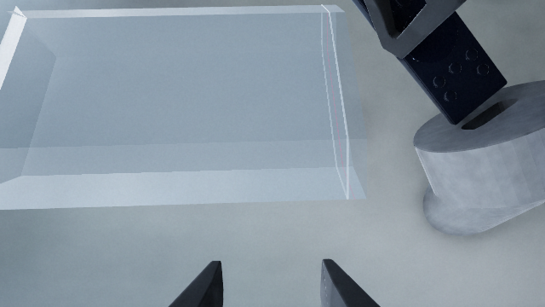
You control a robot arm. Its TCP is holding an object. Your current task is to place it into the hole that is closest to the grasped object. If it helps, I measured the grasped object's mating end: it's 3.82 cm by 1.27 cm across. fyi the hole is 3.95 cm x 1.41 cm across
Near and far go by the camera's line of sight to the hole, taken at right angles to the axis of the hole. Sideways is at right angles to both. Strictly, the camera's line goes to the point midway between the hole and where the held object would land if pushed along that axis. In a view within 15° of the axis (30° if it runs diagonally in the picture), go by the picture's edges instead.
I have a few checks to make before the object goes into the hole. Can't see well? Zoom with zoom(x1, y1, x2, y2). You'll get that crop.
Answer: zoom(320, 0, 540, 220)
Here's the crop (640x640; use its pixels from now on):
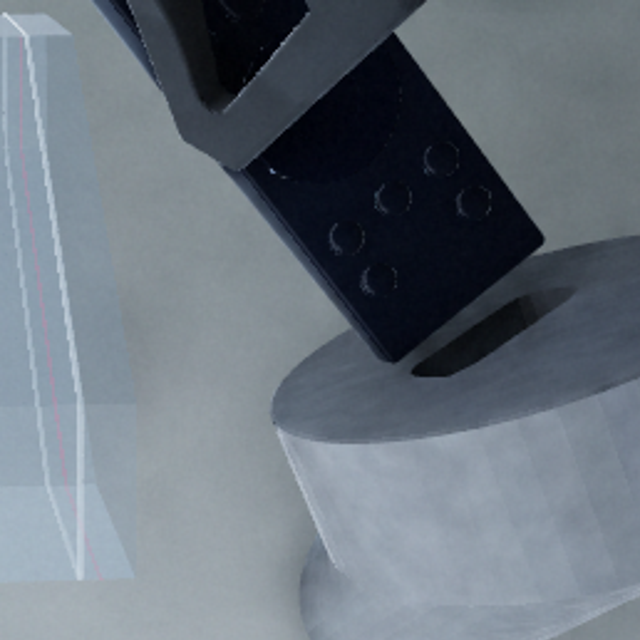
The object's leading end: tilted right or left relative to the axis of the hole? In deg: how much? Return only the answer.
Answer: Right, 14 degrees
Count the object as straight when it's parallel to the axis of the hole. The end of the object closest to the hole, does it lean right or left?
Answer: It leans right.
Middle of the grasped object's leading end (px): [459, 304]
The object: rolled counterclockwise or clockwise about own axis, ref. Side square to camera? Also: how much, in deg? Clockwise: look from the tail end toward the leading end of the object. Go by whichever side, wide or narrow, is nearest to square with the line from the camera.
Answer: Counterclockwise, 23 degrees
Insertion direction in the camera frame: [0.45, 0.87, 0.20]
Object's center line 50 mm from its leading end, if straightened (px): [373, 72]
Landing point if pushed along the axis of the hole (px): [472, 339]
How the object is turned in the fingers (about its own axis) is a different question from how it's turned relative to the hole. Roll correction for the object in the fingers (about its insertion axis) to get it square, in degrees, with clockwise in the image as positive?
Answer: -18°
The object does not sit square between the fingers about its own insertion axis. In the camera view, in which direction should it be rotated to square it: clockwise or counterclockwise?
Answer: Counterclockwise
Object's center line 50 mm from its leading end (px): [311, 111]
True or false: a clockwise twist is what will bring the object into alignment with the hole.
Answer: False
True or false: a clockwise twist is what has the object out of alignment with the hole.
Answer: True
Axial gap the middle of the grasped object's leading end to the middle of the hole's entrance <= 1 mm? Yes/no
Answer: No
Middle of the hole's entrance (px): [493, 331]
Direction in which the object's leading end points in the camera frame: [0.65, 0.75, 0.11]
